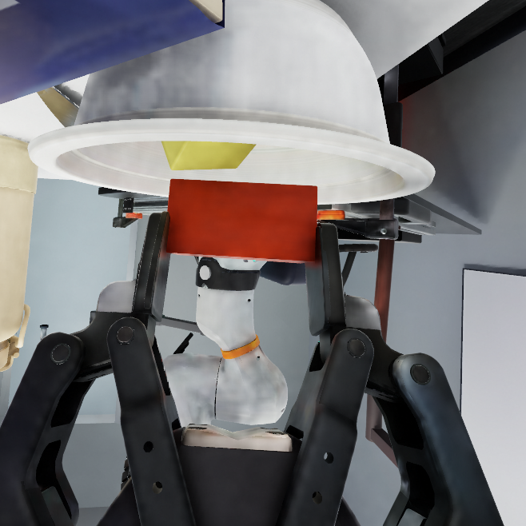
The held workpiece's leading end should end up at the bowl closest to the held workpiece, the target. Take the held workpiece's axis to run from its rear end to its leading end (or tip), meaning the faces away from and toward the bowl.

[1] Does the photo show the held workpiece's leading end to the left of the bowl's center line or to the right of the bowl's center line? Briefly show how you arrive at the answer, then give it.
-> Leading end at [242, 189], bowl at [227, 184]
Gap along the axis ≈ 2.8 mm
Pushed straight in, it lands at [242, 182]
Its miss has a component of 15.6 px to the right
Scale that way ≈ 2.28 px/mm
Offset = 15.6 / 2.28 = 6.8 mm
Answer: right
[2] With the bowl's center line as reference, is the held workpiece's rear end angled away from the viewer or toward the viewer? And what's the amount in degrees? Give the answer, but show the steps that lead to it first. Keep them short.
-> If it were straight, the held workpiece would be seen about 82° from end-on
It's seen about 76° from end-on
Its rear end leans 82 - 76 = 6° toward the viewer, so its leading end points away from the viewer
Answer: 6 degrees toward
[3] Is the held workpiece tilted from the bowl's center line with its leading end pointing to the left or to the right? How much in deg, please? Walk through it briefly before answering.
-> Leading end at [242, 189]
20 mm back along its center line: [239, 235]
If it were straight, that would be at [239, 235]
The difference has a component of 0.1 px to the left
At about 2.36 px/mm, that's 0.1 / 2.36 = 0.0 mm
Its rear end leans asin(0.0 / 20) = 0° that way
Answer: 0 degrees
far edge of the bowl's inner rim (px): [228, 200]
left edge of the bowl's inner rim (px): [74, 175]
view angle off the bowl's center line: 81 degrees
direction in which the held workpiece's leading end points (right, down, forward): [0.07, -0.99, 0.15]
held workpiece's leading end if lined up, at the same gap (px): [226, 190]
